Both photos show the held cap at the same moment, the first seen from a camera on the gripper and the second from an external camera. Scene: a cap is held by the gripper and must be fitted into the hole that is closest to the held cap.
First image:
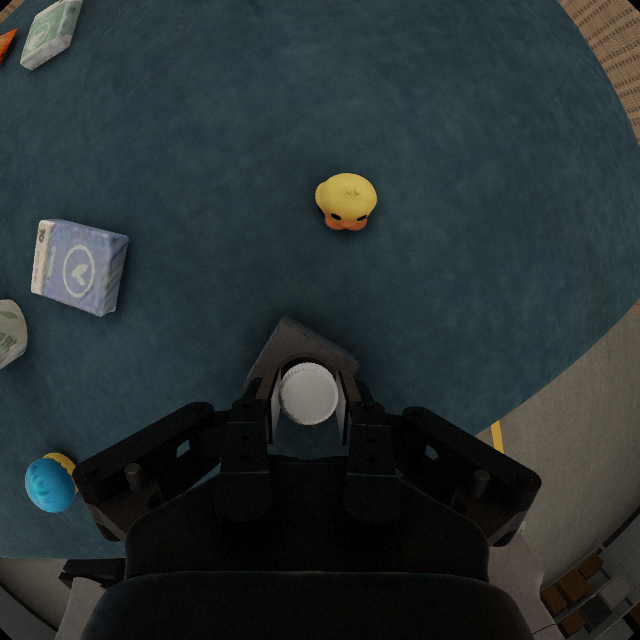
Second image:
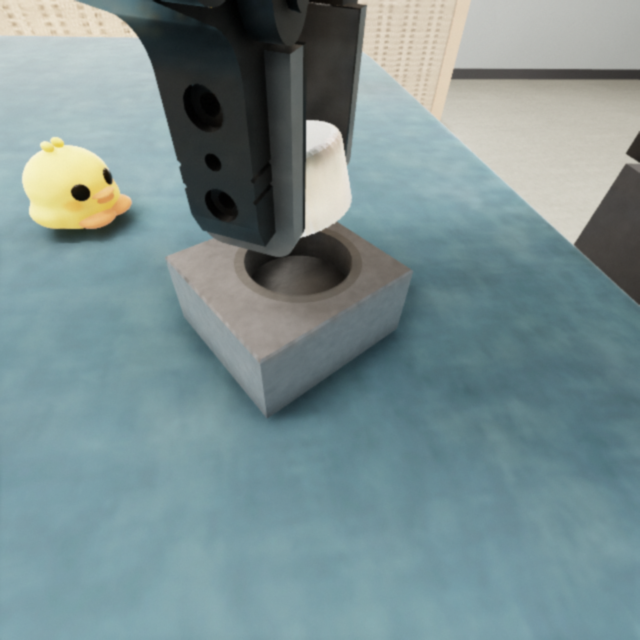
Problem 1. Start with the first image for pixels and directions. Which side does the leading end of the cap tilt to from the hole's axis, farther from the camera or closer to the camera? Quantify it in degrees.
13° farther
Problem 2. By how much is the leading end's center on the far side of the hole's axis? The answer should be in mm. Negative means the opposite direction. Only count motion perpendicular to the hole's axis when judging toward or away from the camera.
-1.4
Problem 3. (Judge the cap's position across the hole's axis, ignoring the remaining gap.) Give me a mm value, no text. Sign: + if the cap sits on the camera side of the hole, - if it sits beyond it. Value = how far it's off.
1.4
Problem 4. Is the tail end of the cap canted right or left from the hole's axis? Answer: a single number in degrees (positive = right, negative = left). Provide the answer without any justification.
-1
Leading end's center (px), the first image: (308, 390)
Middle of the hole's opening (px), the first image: (305, 382)
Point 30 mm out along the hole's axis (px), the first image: (306, 406)
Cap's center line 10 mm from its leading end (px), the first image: (308, 394)
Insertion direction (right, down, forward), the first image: [-0.07, -0.19, 0.98]
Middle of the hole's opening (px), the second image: (298, 258)
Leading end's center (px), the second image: (294, 209)
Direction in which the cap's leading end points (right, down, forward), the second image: [0.19, 0.70, 0.68]
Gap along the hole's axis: 14.5 mm
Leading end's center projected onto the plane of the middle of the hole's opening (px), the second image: (295, 255)
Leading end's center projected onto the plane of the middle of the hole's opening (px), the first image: (307, 379)
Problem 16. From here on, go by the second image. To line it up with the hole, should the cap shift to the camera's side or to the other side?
the camera's side
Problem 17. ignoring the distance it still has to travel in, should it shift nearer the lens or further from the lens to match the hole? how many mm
nearer the lens, 1.8 mm
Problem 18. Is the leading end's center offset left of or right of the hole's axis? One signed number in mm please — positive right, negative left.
-0.9
